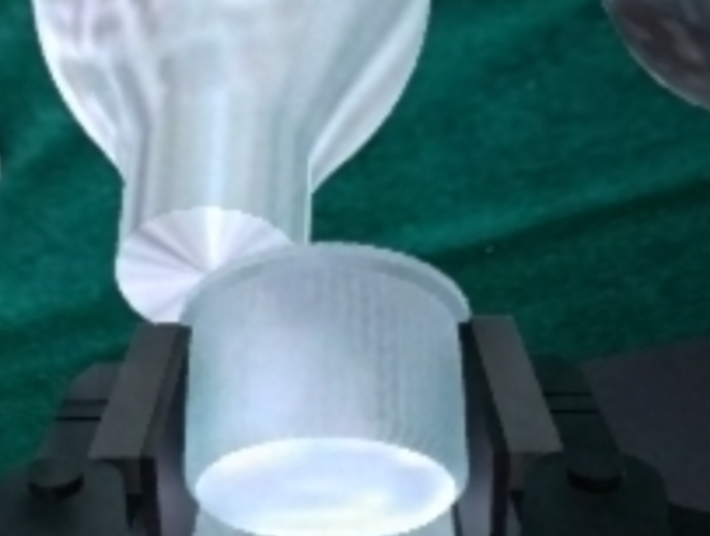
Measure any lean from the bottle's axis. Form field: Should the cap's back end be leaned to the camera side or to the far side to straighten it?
The back end should be leaned 9° to the camera side.
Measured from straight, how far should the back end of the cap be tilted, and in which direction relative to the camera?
9°, toward the camera
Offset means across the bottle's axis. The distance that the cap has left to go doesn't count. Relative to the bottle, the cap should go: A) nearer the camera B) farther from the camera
B
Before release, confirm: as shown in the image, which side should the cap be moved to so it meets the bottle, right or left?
Left
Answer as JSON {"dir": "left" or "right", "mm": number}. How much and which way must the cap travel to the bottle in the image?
{"dir": "left", "mm": 14.5}
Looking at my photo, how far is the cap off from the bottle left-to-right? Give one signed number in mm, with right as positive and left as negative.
+14.5 mm
